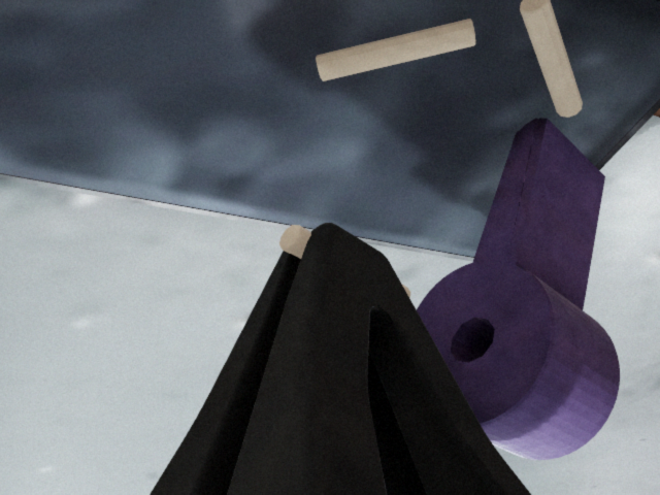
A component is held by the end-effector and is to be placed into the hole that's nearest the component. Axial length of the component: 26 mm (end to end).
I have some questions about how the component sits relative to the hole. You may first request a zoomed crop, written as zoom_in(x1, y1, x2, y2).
zoom_in(220, 140, 570, 490)
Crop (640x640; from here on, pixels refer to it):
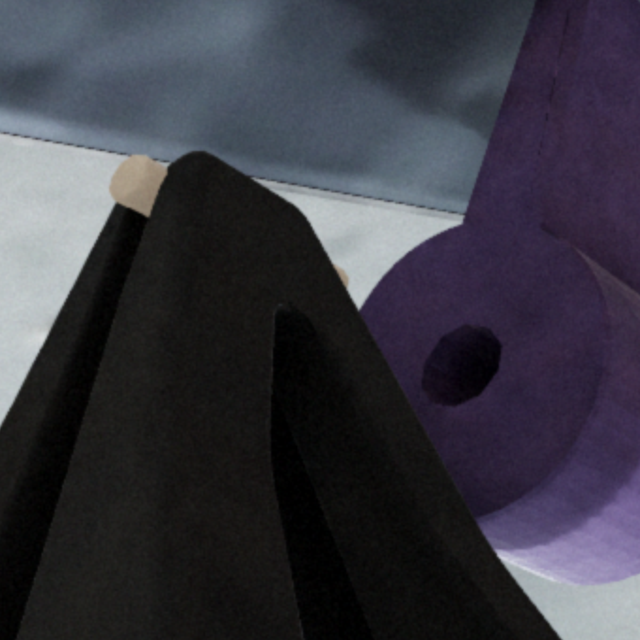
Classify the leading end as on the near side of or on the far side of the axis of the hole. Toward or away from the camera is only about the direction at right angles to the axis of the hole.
Far side
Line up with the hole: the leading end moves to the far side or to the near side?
Near side
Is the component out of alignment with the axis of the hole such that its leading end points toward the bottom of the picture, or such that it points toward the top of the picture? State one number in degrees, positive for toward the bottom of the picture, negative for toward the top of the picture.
-1
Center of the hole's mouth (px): (461, 364)
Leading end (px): (331, 289)
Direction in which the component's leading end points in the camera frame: [0.68, 0.39, 0.62]
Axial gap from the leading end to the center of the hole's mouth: 17 mm
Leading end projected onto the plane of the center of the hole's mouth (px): (434, 348)
